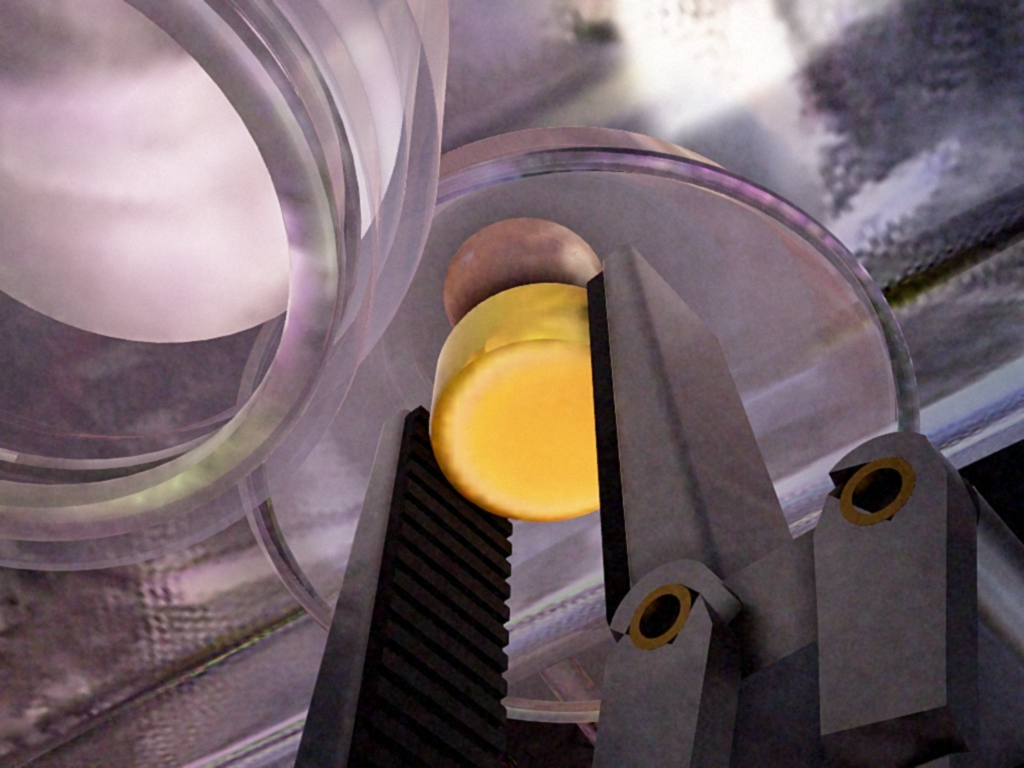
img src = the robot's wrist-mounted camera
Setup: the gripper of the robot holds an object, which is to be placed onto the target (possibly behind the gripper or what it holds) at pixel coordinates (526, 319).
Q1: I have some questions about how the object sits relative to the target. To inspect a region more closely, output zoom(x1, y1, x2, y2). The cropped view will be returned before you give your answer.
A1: zoom(330, 210, 700, 580)
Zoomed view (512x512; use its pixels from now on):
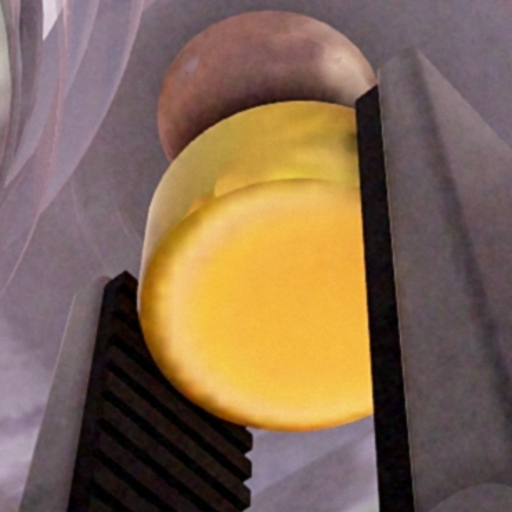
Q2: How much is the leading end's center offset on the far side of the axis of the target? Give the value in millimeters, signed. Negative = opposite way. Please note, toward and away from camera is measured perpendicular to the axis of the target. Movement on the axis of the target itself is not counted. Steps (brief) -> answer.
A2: Leading end at (296, 230), target at (271, 150)
Gap along the axis ≈ 5.6 mm
Pushed straight on, it lands at (294, 205)
Its miss has a component of 56.2 px to the far side
Scale that way ≈ 8.41 px/mm
Offset = 56.2 / 8.41 = 6.7 mm
Final answer: +6.7
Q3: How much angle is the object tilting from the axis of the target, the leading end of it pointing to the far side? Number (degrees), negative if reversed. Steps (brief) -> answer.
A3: Leading end at (296, 230)
10 mm back along its center line: (300, 288)
If it were straight, that would be at (299, 279)
The difference has a component of 9.5 px to the far side
At about 8.7 px/mm, that's 9.5 / 8.7 = 1.1 mm
Its back end leans asin(1.1 / 10) = 6° that way, so its leading end points to the near side
Final answer: -6
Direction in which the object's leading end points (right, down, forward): [-0.02, -0.58, 0.82]
